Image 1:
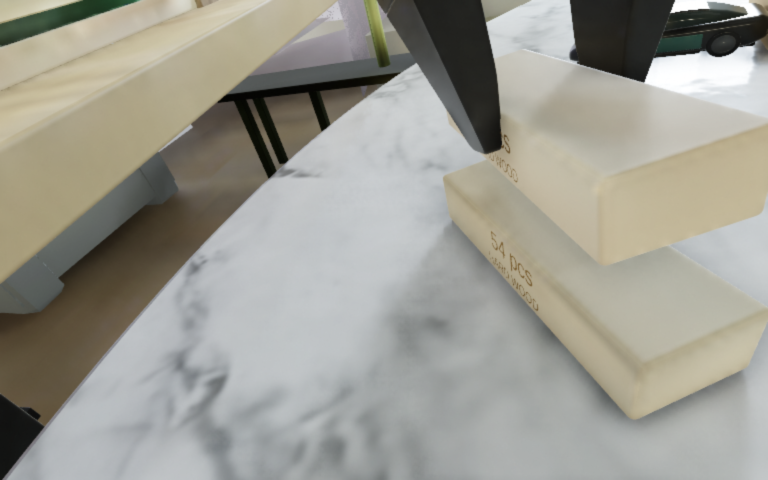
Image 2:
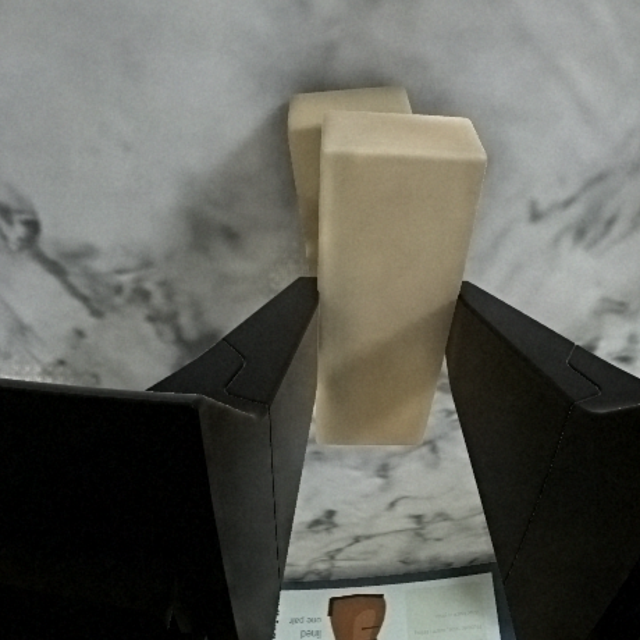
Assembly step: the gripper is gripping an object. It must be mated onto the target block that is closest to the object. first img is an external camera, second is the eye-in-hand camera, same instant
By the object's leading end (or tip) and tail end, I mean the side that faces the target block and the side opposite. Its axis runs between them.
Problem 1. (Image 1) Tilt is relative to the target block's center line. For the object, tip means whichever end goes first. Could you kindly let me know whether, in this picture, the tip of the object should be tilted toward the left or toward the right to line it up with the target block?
The tip should be tilted toward the left.
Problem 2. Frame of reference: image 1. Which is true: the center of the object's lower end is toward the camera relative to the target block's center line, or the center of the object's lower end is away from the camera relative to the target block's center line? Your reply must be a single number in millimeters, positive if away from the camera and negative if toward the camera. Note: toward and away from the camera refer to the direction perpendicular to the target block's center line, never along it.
7.4
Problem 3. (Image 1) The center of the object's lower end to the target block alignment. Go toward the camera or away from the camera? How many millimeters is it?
Toward, 7.4 mm
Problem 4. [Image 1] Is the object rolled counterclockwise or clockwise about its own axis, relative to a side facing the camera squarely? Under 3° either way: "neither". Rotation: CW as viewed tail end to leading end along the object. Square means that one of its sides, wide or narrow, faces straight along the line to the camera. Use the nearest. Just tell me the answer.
Counterclockwise
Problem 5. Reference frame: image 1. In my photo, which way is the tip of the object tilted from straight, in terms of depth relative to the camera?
Toward the camera
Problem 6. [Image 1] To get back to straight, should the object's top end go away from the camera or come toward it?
Toward
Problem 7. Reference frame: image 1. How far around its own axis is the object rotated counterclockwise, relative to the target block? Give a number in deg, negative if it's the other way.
-7
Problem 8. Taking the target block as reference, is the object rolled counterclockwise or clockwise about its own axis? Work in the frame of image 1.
Clockwise
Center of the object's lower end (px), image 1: (552, 155)
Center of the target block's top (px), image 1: (558, 220)
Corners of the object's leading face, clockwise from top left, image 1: (448, 125), (529, 98), (766, 216), (601, 270)
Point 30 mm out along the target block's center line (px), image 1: (558, 88)
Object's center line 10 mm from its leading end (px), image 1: (550, 111)
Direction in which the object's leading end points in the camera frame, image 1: [0.27, 0.80, 0.53]
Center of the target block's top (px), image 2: (362, 267)
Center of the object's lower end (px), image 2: (380, 283)
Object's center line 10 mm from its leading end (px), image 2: (383, 317)
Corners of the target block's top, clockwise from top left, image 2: (284, 127), (416, 116), (415, 363), (325, 370)
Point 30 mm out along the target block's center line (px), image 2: (370, 374)
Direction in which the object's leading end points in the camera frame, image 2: [-0.02, -0.63, 0.77]
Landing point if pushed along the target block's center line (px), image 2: (376, 243)
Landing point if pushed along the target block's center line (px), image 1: (553, 202)
